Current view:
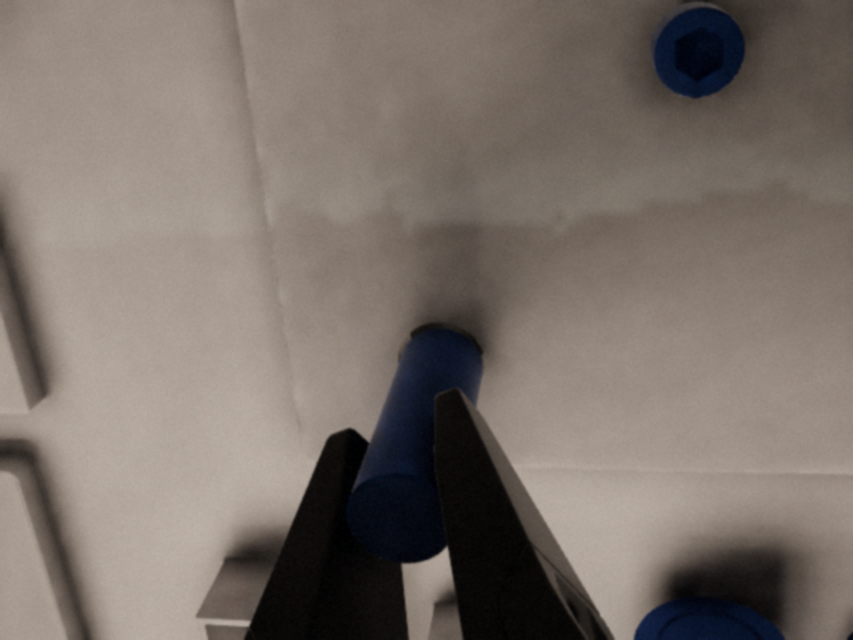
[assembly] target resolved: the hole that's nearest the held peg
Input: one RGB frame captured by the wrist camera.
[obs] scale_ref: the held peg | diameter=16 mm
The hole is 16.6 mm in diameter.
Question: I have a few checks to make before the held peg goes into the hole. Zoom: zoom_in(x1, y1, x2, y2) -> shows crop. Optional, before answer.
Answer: zoom_in(280, 280, 570, 570)
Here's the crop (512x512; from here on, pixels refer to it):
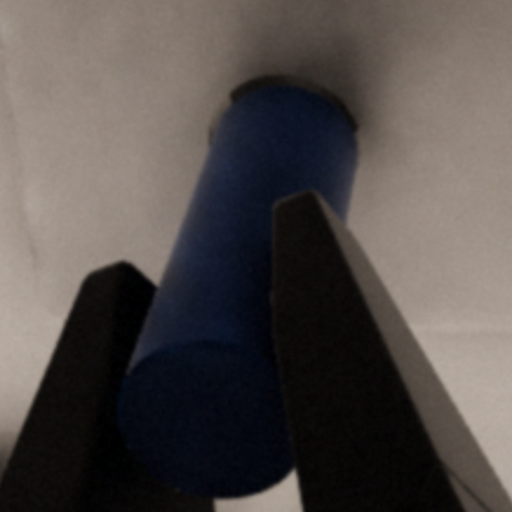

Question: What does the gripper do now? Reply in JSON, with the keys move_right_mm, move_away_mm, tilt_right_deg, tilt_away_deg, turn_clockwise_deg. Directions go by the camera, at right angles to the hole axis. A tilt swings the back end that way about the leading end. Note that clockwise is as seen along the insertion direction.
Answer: {"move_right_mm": -0.3, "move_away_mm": 0.1, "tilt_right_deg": 0, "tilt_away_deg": 0, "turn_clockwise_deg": 0}
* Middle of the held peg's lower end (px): (286, 149)
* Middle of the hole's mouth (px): (284, 144)
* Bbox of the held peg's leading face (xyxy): [214, 83, 358, 212]
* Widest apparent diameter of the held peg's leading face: 145 px
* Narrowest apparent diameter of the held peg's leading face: 127 px
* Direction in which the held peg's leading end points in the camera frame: [0.14, -0.41, 0.90]
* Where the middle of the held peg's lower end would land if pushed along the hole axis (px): (287, 144)
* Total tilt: 0 deg
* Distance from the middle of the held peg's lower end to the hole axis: 0 mm
